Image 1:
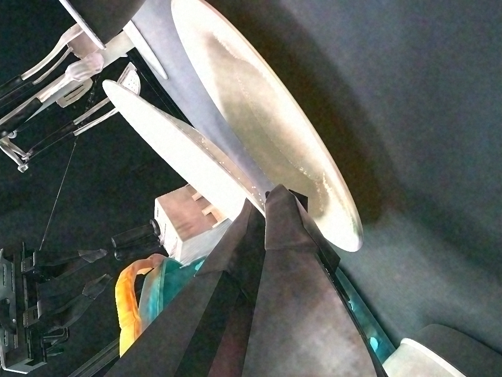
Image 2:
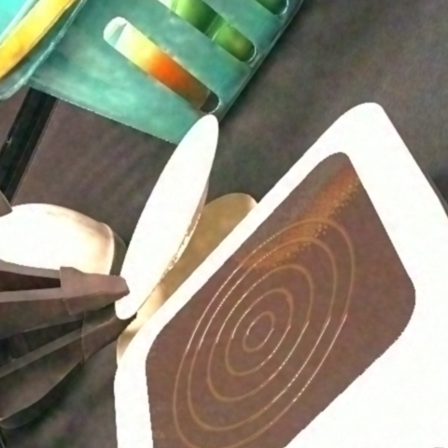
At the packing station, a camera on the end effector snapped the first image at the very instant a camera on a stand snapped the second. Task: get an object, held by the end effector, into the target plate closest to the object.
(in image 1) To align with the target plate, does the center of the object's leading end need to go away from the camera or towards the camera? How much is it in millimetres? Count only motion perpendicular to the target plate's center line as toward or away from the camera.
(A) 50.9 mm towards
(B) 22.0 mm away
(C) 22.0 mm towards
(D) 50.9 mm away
C
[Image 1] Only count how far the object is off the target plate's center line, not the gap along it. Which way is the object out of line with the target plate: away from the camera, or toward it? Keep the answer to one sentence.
It is out of line away from the camera.
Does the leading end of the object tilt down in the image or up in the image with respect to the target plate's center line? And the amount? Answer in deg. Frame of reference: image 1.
up, 10°
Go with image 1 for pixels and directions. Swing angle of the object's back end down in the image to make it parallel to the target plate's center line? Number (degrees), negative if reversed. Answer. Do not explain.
-10
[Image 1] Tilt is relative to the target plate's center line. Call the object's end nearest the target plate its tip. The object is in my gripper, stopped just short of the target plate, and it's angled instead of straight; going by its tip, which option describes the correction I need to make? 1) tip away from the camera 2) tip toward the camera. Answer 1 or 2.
2
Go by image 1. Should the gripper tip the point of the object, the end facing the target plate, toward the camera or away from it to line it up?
Toward the camera
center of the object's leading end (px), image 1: (216, 163)
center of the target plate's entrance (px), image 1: (259, 136)
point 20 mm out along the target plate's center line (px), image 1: (212, 171)
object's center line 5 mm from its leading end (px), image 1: (208, 172)
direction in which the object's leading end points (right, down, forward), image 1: [0.65, -0.73, 0.19]
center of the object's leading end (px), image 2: (182, 224)
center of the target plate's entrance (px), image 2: (184, 286)
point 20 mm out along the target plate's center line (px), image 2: (149, 262)
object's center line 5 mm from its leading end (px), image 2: (172, 219)
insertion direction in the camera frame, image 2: [0.80, 0.55, 0.24]
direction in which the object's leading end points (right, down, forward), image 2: [0.91, 0.42, 0.09]
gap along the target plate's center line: 16.6 mm
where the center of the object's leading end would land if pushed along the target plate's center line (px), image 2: (211, 244)
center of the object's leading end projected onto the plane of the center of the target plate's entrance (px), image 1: (248, 139)
